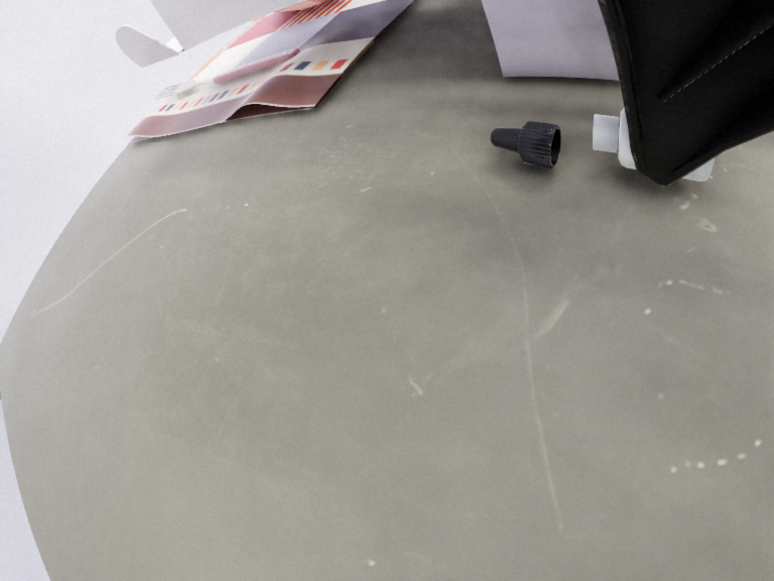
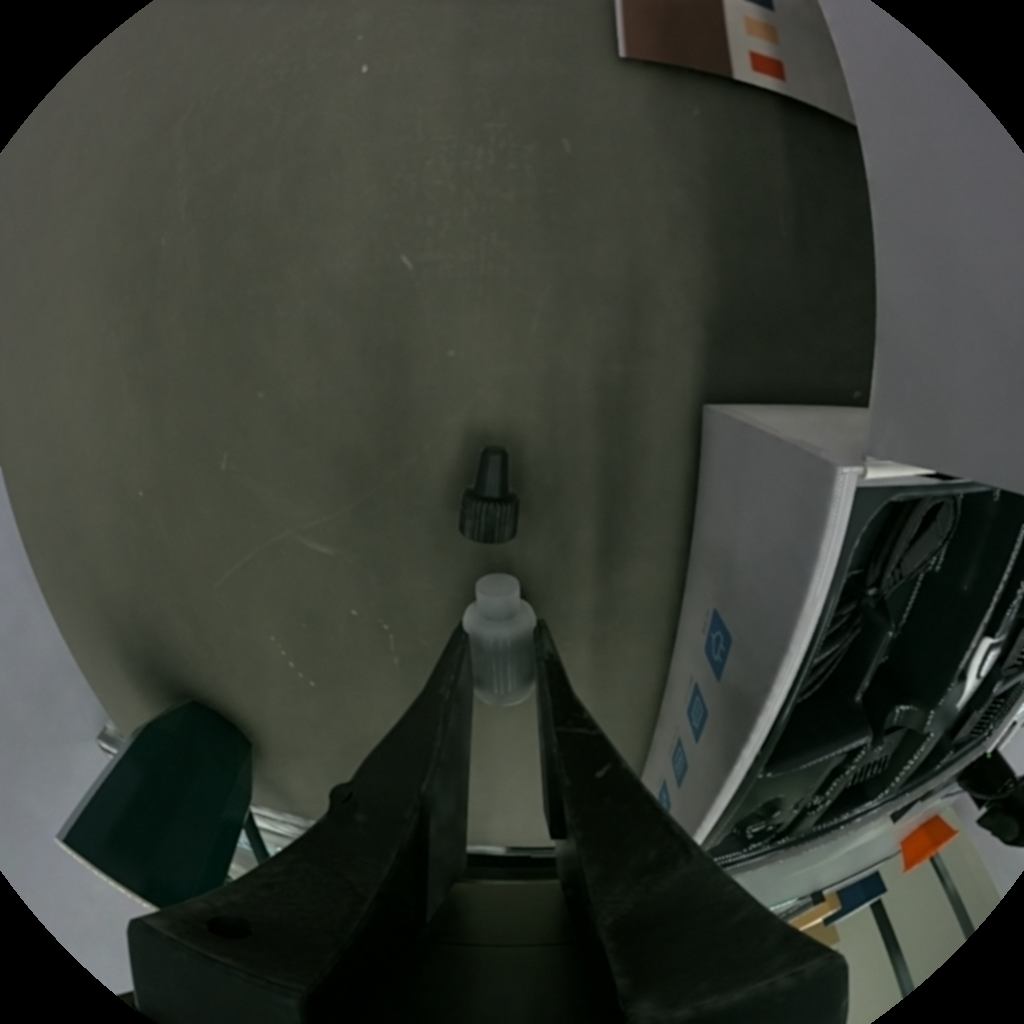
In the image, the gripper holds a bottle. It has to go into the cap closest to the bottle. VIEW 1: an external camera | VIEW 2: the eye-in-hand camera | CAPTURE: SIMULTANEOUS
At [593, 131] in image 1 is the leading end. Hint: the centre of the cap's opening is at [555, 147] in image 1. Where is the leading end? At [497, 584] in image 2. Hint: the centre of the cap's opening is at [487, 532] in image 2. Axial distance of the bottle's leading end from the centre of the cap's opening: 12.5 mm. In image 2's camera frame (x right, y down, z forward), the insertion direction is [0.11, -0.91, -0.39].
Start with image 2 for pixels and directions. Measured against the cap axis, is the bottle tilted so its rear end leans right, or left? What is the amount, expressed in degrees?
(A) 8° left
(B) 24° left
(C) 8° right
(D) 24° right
C
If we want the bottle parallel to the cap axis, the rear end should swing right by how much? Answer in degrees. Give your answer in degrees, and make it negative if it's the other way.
-8
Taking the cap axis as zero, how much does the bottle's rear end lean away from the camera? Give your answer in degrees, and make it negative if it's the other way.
0
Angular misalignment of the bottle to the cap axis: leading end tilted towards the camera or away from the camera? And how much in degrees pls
0°
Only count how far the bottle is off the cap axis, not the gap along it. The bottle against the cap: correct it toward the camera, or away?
away
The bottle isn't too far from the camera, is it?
No, it isn't.
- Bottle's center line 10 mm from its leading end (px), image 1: [623, 135]
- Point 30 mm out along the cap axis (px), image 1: [641, 166]
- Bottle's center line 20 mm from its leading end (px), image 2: [500, 640]
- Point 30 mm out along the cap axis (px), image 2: [479, 619]
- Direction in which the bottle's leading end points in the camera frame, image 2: [-0.03, -0.91, -0.40]
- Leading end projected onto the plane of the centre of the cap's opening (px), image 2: [501, 544]
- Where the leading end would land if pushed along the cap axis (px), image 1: [557, 125]
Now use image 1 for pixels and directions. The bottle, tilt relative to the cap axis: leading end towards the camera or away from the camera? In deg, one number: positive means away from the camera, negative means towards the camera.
-6
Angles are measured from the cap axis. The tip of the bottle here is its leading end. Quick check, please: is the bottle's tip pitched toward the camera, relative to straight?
Yes
